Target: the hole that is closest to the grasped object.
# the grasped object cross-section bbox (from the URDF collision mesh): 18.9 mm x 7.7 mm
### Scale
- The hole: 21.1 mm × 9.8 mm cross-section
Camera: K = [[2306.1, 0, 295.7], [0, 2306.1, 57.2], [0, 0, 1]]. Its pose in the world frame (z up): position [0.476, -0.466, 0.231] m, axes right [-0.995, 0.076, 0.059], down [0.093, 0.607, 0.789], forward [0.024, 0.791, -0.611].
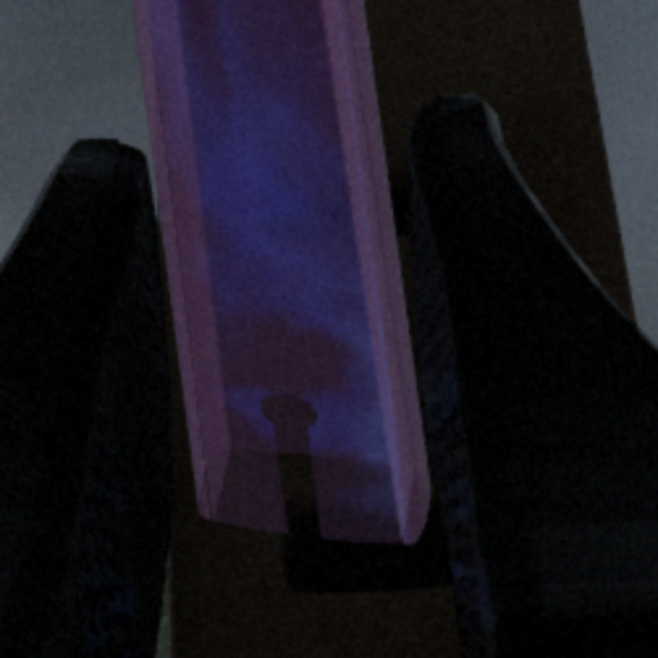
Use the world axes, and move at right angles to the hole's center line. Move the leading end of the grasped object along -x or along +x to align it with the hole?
-x
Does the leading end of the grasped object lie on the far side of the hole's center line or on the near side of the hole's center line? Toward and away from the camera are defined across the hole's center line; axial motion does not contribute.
far side
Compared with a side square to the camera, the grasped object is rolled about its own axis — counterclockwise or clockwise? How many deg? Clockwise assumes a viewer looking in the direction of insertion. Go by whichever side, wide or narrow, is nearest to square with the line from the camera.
17° clockwise
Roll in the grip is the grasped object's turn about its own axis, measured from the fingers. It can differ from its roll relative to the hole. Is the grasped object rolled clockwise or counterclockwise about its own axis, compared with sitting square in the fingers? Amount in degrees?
13° clockwise
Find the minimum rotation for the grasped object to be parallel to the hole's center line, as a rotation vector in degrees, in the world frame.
[-6, 0, 0]
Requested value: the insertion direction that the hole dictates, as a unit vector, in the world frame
[0.00, 1.00, 0.00]
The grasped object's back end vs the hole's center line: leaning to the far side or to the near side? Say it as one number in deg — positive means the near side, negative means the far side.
-6
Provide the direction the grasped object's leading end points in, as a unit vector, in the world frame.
[0.00, 0.99, 0.11]
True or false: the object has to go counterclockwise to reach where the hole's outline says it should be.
True.
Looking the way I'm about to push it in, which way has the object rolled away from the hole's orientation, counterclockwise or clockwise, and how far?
Clockwise, 14°.
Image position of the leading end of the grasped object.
(314, 496)
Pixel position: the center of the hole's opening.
(408, 533)
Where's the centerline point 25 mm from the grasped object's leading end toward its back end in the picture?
(289, 309)
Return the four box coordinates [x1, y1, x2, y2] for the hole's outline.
[280, 475, 538, 593]
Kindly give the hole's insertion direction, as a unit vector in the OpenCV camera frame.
[0.08, 0.61, 0.79]
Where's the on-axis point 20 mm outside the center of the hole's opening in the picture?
(398, 415)
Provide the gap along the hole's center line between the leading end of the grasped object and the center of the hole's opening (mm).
2.5
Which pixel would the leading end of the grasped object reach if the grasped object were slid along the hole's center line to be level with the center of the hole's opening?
(316, 510)
